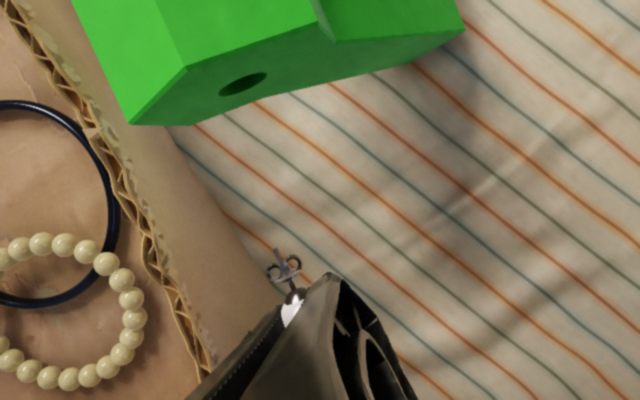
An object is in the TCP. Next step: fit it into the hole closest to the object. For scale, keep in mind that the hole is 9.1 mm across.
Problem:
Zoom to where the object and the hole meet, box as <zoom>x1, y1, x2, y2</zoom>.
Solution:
<zoom>30, 0, 380, 350</zoom>
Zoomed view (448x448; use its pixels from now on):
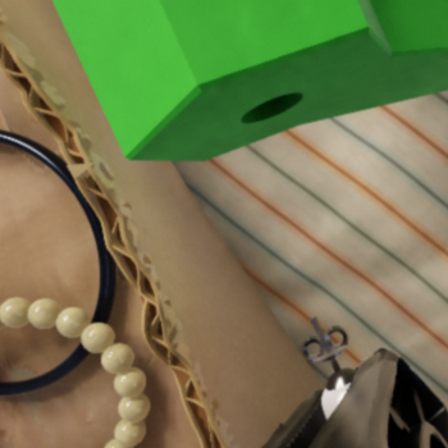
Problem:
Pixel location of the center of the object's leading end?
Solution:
(312, 316)
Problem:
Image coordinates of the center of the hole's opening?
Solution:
(272, 108)
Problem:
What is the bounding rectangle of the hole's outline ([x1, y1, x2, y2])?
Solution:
[240, 92, 303, 123]
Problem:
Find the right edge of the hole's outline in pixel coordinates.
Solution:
(303, 95)
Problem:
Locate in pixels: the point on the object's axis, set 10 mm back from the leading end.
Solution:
(344, 385)
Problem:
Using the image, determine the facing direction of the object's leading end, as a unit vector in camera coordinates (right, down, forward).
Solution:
[-0.41, -0.90, -0.13]
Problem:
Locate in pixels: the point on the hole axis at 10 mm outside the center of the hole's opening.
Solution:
(303, 177)
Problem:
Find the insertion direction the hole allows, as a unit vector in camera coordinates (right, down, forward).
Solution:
[-0.40, -0.91, -0.06]
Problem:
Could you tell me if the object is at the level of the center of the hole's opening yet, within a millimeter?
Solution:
No
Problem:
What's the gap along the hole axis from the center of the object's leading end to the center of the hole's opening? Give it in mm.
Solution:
27.0 mm
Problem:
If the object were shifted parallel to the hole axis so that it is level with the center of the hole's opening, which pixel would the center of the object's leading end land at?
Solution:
(223, 119)
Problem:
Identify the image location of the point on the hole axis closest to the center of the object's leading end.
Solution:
(354, 292)
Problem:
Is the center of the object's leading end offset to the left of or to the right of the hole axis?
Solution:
Left
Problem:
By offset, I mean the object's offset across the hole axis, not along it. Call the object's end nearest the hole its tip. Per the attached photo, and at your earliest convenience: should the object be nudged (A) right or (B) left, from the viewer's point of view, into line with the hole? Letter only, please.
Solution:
A
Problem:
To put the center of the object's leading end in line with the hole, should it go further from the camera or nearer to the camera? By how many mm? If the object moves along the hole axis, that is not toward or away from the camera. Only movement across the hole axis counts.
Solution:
4.6 mm further
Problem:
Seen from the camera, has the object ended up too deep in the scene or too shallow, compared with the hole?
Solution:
Too shallow
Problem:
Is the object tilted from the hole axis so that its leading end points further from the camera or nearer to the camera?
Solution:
Nearer
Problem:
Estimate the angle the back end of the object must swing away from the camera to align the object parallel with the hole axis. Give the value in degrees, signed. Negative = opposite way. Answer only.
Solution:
-4.1
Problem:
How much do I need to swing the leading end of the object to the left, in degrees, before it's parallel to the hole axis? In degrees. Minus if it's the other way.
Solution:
-0.9
